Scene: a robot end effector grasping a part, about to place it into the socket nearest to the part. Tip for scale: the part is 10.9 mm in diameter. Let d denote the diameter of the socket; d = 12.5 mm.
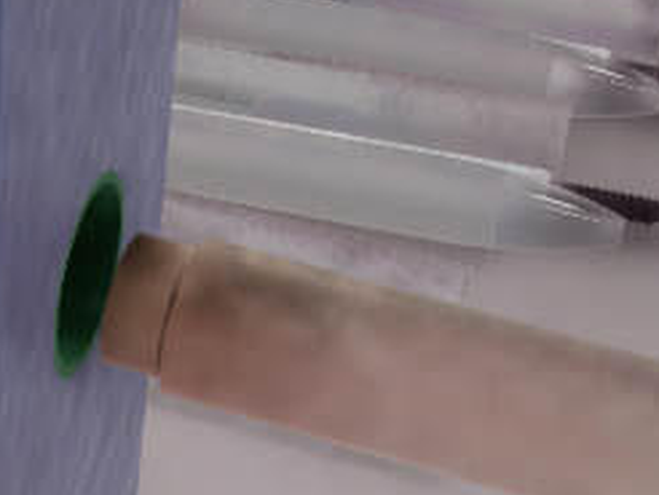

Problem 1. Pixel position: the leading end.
x=123, y=298

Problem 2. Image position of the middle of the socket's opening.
x=89, y=274

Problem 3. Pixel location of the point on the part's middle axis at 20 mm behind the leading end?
x=411, y=379

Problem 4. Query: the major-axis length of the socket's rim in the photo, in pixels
190 px

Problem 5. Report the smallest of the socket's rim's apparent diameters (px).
47 px

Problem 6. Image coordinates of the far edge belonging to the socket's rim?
x=112, y=280

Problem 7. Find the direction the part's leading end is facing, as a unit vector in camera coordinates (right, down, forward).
[-0.93, -0.28, 0.25]

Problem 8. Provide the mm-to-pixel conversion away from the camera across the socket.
3.8

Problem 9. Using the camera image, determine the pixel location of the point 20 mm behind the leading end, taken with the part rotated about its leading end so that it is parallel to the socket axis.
x=415, y=366

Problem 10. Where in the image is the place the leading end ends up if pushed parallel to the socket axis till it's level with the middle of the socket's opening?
x=99, y=292

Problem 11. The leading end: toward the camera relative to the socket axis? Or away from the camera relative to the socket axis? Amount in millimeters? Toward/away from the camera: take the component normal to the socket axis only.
away, 4 mm

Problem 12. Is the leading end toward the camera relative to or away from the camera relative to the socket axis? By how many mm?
away, 4 mm

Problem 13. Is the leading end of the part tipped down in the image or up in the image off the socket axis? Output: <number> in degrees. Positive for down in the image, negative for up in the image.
-2.4

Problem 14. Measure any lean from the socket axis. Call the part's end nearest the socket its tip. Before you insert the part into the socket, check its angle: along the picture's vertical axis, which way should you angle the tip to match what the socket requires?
Down

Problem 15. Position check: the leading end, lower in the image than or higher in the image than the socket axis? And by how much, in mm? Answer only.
lower, 1 mm
